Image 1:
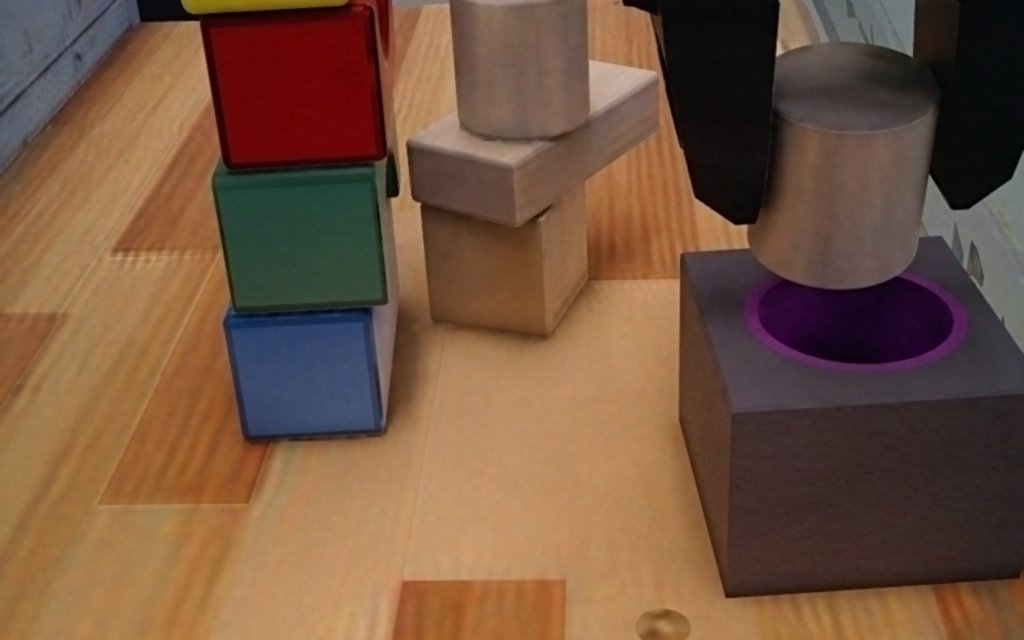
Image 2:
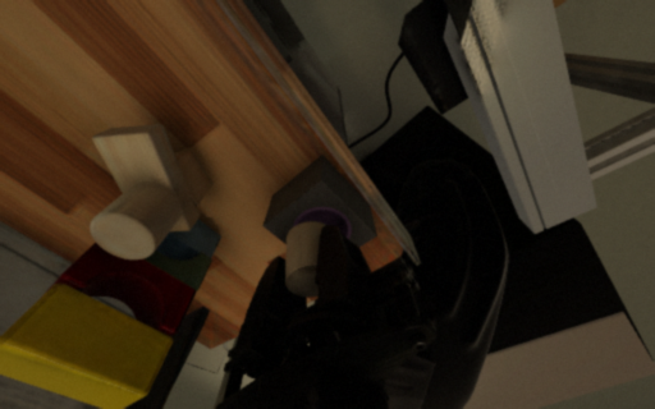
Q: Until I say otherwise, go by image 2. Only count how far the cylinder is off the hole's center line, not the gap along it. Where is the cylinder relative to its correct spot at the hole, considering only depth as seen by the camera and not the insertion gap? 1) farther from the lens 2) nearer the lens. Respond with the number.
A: 2
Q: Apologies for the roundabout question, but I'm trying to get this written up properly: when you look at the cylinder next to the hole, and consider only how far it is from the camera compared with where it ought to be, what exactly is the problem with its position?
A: It's too close to the camera
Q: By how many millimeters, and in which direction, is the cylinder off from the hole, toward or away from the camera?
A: 3 mm toward the camera
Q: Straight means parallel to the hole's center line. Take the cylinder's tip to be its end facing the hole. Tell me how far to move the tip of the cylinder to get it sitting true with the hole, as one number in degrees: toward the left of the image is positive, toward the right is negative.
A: -6.1°
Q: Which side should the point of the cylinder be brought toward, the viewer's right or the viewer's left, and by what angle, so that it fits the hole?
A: The viewer's right, 6.1°
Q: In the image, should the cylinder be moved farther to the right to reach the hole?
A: Yes
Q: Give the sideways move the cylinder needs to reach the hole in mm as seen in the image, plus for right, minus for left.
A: +7 mm
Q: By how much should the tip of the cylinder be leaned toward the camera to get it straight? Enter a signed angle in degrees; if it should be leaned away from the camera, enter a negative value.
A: -6.9°
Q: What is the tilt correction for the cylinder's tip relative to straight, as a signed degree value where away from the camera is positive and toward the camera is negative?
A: +6.9°
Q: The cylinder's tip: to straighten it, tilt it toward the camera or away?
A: Away, by 6.9°.
